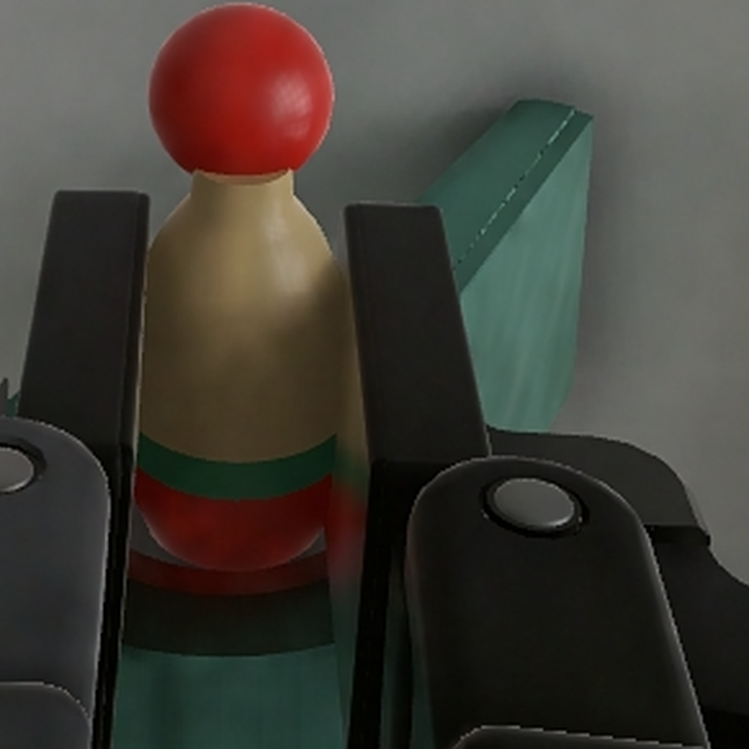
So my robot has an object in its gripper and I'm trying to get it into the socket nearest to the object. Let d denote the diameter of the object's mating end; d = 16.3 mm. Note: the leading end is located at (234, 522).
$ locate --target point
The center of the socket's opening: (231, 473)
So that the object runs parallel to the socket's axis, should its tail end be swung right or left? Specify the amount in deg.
left, 1.5°
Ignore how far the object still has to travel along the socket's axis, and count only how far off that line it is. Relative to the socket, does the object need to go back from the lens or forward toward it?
Back from the lens, 6 mm.
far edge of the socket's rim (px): (230, 387)
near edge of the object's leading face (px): (235, 582)
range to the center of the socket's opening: 15.5 cm
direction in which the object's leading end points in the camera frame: [-0.03, 0.89, 0.46]
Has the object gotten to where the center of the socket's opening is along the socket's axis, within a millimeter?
yes
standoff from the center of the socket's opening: 0 mm
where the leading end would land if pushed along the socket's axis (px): (235, 525)
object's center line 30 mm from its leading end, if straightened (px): (230, 146)
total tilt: 1.5°
